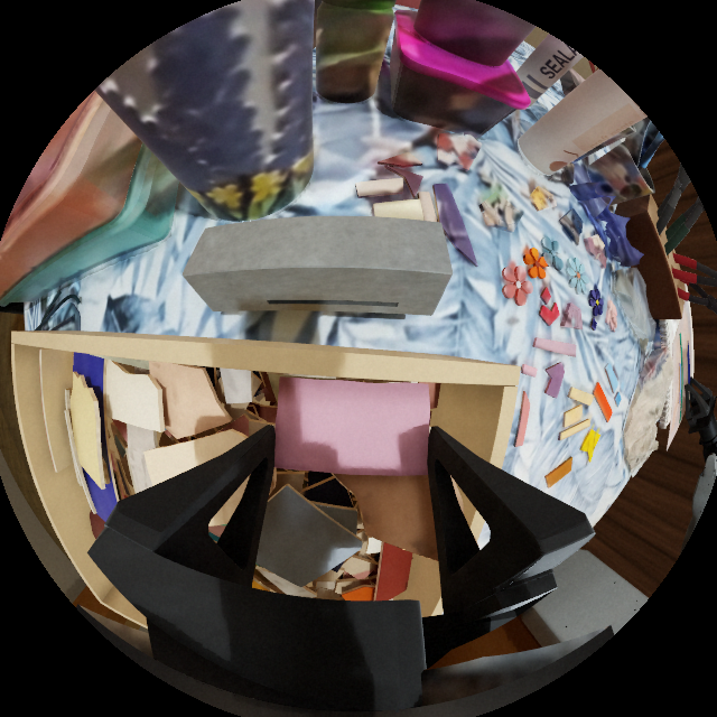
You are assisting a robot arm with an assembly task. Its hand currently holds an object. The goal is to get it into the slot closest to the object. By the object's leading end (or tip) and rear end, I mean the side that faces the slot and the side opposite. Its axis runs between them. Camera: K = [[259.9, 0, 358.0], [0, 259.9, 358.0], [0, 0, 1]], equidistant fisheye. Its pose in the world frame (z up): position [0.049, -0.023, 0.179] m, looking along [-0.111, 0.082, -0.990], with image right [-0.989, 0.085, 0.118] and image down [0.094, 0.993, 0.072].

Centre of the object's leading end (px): (353, 380)
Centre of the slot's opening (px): (330, 302)
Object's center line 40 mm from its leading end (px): (350, 468)
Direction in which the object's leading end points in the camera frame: [0.04, -0.98, 0.20]
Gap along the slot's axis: 42.2 mm
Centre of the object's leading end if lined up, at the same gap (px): (322, 380)
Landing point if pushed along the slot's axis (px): (357, 301)
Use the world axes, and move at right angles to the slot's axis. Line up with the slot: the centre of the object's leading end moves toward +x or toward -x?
+x
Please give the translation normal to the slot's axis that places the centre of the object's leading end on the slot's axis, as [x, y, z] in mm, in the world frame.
[13.9, -1.2, -3.1]
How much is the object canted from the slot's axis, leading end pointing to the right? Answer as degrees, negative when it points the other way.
-1
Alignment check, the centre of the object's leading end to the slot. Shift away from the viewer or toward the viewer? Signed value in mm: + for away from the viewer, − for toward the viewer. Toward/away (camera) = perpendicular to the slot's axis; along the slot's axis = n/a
2.6
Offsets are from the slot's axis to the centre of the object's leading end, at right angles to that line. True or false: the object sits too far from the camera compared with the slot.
False
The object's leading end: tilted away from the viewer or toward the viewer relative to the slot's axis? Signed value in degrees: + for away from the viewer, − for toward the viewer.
-9
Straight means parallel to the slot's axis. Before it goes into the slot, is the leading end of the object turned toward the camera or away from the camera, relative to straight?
toward
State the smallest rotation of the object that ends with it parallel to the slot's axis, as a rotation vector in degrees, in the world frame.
[9, -1, -1]
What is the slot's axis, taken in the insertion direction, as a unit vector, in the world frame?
[-0.17, -0.89, -0.42]
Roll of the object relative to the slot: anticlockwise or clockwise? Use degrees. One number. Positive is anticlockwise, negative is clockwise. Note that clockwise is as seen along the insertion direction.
-1
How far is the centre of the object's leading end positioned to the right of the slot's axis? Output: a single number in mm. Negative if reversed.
14.1
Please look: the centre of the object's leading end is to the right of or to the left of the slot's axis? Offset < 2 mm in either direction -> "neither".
Right
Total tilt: 9 degrees
